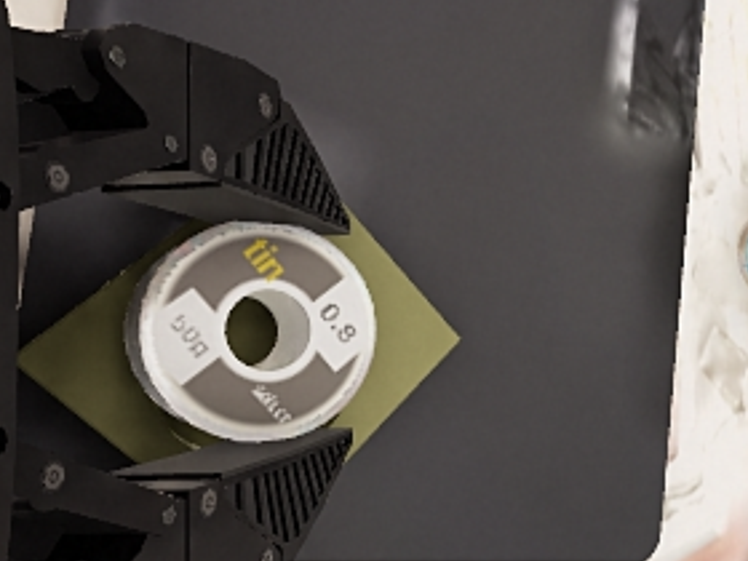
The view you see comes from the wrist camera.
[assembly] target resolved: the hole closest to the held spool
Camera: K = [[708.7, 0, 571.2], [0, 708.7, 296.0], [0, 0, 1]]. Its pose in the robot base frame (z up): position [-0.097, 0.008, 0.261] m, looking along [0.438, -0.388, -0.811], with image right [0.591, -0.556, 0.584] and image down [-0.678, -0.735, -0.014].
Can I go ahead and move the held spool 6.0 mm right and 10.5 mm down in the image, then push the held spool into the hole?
No. Swing the held spool's rear end 2° left, pivoting on its leading end. Then make that move, and push it straight in.
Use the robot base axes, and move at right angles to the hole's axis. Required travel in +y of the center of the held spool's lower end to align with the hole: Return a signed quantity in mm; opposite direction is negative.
-11.7
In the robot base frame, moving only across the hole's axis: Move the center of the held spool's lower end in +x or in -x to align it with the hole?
-x
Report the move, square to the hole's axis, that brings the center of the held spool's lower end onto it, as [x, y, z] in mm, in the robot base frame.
[-2.8, -11.7, 0.0]
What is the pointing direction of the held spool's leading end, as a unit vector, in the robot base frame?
[-0.04, 0.01, -1.00]
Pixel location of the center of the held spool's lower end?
[240, 331]
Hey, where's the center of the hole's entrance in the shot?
[258, 365]
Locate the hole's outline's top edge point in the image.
[259, 268]
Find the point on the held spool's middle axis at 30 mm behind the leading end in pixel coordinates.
[269, 332]
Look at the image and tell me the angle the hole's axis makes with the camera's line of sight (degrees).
13°
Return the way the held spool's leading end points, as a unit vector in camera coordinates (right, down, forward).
[-0.62, 0.03, 0.79]
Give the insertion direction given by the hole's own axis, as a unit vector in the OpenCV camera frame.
[-0.58, 0.01, 0.81]
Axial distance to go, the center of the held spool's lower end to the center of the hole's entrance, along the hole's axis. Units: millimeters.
Hard to tell from nearly end-on: roughly 0 to 8 mm. A look from the side would help.
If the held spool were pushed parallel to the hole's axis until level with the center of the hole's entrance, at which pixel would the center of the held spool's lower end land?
[237, 331]
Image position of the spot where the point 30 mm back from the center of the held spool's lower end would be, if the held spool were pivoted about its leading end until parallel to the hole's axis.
[264, 334]
